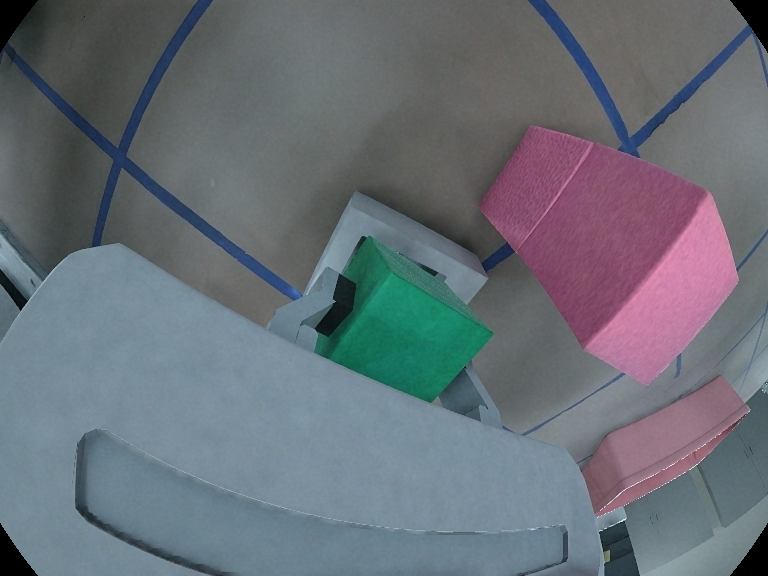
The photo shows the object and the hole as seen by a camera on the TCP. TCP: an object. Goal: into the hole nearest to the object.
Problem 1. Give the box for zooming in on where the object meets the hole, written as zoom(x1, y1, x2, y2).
zoom(260, 160, 580, 480)
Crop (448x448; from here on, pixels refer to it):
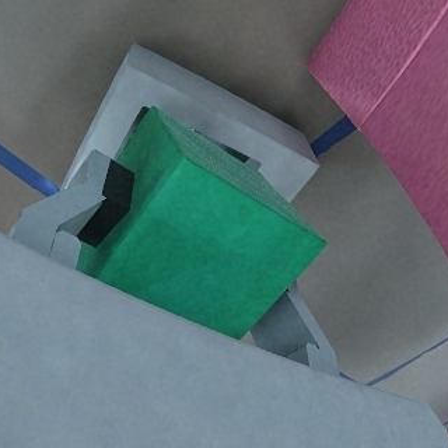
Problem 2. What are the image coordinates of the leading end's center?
[167, 200]
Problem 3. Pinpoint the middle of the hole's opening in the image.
[169, 189]
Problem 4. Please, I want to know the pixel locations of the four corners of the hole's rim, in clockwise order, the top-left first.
[143, 104], [262, 163], [190, 255], [83, 213]
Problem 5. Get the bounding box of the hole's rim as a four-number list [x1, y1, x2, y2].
[83, 104, 262, 255]
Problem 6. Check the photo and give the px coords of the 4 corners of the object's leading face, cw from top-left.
[152, 103], [262, 174], [180, 280], [72, 227]
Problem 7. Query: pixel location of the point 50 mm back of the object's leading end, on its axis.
[195, 285]
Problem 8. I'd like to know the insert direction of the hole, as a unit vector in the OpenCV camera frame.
[0.00, -0.56, 0.83]
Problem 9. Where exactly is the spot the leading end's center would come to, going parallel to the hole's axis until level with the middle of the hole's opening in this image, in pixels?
[168, 168]
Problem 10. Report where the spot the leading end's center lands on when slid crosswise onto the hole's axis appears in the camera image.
[169, 223]
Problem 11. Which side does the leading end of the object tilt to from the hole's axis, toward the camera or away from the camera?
away
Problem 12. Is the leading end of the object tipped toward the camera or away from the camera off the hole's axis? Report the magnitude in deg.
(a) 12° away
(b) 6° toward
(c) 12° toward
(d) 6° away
a
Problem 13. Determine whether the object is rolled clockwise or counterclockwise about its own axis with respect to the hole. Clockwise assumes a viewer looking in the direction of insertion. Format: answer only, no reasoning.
clockwise
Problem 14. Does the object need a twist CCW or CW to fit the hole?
It needs a 7° twist CCW.
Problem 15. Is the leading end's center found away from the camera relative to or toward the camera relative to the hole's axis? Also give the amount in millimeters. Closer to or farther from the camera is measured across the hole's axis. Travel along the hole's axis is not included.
toward, 10.1 mm
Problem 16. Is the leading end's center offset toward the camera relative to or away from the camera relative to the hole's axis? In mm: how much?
toward, 10.1 mm
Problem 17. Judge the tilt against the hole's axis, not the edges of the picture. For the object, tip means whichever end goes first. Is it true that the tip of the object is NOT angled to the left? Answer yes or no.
no
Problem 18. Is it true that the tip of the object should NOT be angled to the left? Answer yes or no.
yes
